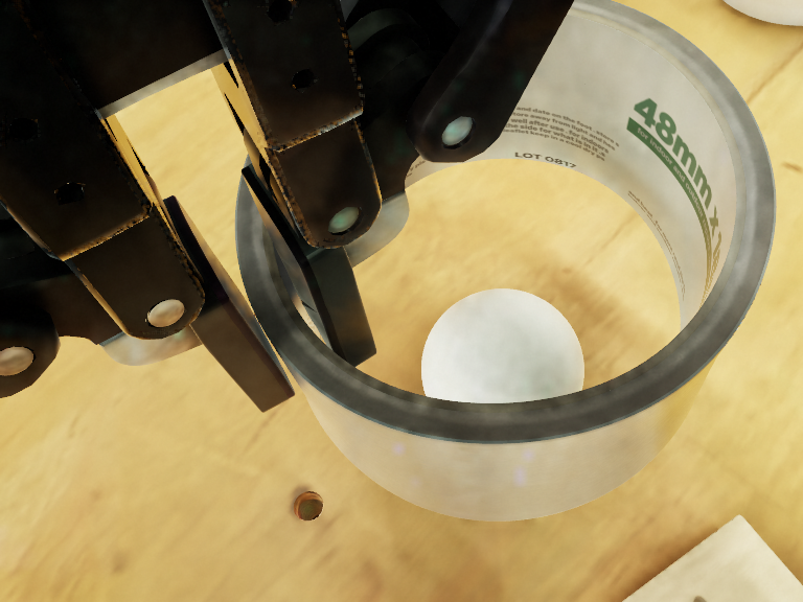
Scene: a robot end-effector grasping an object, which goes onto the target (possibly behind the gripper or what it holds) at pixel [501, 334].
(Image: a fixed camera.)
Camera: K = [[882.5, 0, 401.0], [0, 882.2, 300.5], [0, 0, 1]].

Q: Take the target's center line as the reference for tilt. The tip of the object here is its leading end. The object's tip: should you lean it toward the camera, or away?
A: toward
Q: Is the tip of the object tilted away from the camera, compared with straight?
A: Yes
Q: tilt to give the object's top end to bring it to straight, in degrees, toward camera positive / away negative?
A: -2°
